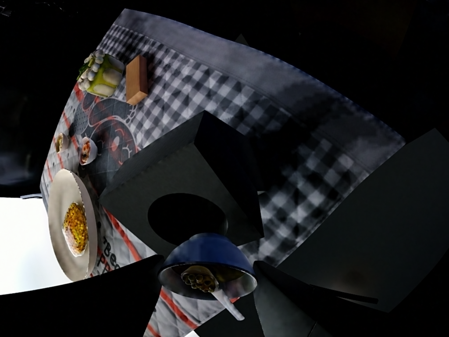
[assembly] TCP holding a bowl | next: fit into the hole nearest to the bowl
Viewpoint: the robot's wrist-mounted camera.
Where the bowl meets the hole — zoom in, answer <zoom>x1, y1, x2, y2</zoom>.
<zoom>100, 110, 320, 330</zoom>
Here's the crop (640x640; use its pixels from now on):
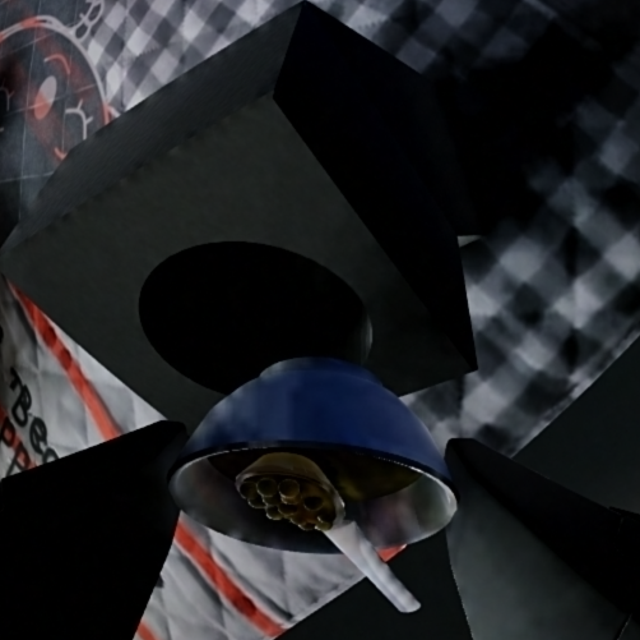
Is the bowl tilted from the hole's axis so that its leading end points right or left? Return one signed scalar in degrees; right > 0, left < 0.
-1
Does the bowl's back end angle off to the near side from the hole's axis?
No
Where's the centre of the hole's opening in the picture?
(253,332)
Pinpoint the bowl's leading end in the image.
(319,394)
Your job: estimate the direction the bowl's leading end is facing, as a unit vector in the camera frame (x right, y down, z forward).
[0.02, -0.59, 0.80]
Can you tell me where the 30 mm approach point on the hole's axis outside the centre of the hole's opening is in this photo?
(224,484)
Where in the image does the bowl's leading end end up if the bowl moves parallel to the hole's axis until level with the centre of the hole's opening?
(324,335)
